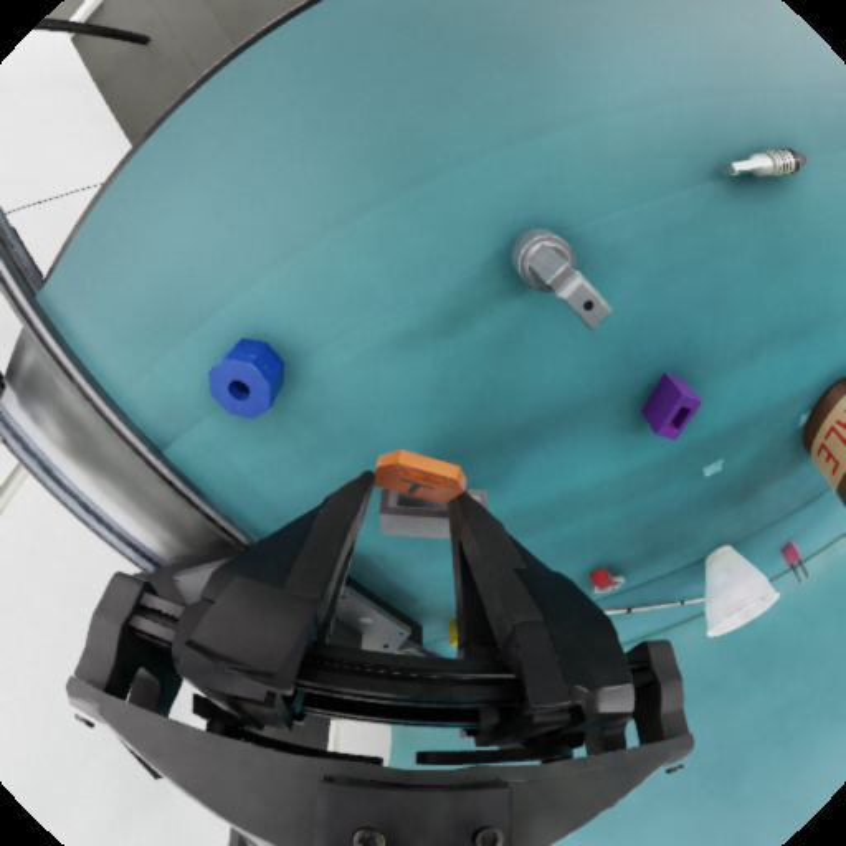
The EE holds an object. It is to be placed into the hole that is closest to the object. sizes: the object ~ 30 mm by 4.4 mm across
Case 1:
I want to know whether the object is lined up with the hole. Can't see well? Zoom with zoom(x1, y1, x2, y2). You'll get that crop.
zoom(320, 370, 520, 570)
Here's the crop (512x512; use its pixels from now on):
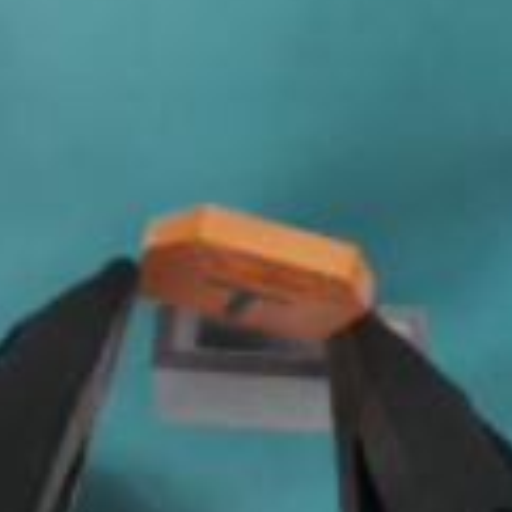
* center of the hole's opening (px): x=292, y=337
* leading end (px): x=227, y=307
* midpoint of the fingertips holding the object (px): x=236, y=293
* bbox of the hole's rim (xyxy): [195, 314, 386, 358]
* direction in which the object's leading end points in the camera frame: [-0.15, 0.32, 0.93]
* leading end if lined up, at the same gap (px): x=295, y=329
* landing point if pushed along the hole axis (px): x=226, y=315
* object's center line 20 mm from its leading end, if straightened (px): x=233, y=265
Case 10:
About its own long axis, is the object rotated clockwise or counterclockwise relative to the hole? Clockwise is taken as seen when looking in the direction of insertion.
clockwise
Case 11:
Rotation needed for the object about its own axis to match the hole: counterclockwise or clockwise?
counterclockwise
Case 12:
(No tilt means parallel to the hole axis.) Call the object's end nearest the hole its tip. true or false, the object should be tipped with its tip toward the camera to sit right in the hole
true
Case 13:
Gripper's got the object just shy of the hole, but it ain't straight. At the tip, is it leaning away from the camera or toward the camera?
Away
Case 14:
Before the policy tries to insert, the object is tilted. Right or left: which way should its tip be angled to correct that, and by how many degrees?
Right, 6 degrees
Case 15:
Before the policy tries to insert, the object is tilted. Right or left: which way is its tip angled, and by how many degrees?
Left, 6 degrees
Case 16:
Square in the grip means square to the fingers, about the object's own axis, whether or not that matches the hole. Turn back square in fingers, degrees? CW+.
-7°
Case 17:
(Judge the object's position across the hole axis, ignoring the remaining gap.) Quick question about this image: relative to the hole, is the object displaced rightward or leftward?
It's displaced leftward.
